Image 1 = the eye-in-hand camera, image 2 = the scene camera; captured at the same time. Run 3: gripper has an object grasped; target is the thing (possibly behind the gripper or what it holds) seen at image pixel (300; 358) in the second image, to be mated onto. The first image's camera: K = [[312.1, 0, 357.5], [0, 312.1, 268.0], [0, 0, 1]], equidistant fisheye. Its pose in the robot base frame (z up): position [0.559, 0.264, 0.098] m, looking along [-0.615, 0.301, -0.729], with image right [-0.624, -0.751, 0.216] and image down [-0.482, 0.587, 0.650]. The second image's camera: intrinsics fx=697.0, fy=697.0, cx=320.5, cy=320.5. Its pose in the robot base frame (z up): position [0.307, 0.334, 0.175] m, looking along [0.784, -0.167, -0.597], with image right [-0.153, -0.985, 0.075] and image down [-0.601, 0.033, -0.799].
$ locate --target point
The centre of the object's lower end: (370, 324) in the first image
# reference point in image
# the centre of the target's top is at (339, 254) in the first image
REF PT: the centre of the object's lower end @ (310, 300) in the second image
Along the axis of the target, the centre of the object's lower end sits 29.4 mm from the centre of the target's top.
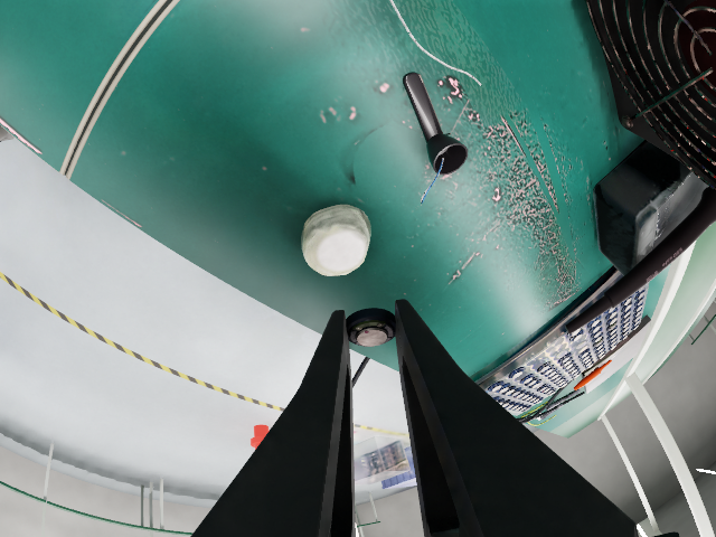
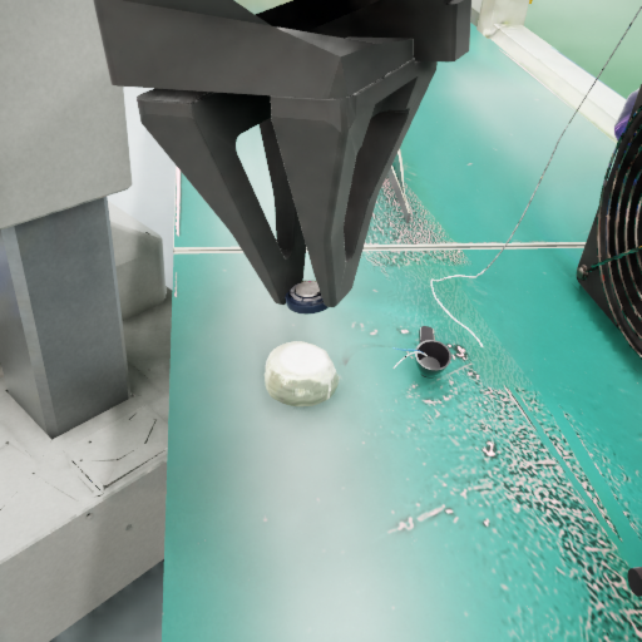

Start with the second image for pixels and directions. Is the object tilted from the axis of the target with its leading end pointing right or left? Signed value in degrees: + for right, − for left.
9

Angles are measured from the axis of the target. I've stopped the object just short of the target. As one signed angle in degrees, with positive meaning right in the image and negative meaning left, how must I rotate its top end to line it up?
9°

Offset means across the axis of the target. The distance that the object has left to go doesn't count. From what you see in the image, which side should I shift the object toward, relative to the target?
The left

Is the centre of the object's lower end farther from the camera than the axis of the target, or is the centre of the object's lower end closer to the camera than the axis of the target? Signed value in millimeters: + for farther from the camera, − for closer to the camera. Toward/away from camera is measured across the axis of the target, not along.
-5.4

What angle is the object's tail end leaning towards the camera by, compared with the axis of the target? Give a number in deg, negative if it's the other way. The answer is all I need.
-2
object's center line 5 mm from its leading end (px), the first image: (372, 338)
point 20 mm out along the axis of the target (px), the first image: (350, 295)
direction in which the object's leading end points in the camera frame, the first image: [-0.06, -0.70, 0.72]
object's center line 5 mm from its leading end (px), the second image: (308, 287)
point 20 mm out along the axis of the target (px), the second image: (304, 313)
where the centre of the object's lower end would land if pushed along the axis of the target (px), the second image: (304, 368)
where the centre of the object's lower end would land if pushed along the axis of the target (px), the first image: (350, 261)
